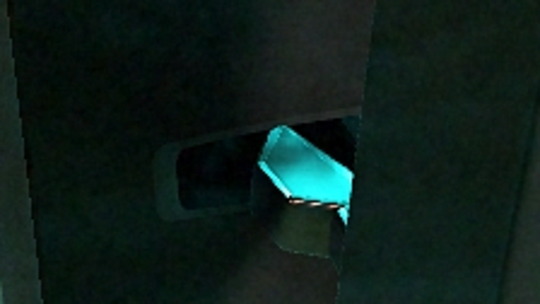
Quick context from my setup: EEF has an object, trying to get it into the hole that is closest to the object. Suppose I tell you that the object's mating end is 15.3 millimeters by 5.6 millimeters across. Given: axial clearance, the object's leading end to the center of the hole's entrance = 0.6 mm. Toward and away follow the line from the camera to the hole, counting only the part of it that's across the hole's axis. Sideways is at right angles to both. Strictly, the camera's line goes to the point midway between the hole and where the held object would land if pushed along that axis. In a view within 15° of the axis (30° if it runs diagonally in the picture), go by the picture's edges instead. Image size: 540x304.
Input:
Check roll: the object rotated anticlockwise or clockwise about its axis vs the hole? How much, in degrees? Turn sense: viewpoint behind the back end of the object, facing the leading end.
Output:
6.8 degrees clockwise

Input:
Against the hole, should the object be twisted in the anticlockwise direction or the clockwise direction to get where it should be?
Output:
anticlockwise

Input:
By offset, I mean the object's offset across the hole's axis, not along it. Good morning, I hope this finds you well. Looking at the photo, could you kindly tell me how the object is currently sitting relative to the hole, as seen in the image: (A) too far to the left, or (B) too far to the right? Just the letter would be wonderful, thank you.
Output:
B

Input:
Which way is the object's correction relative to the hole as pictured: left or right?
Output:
Left

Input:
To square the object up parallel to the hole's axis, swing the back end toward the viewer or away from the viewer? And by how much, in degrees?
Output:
0.9 degrees away

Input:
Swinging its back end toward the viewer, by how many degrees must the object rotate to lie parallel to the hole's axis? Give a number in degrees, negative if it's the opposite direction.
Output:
-0.9

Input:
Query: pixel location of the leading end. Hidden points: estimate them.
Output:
(323, 146)

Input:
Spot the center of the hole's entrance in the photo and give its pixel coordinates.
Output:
(274, 163)

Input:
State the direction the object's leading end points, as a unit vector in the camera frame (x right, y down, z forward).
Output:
[-0.26, -0.56, 0.78]

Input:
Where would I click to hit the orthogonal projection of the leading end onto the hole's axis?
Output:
(276, 167)

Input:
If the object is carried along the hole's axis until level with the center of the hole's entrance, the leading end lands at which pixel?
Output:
(320, 142)
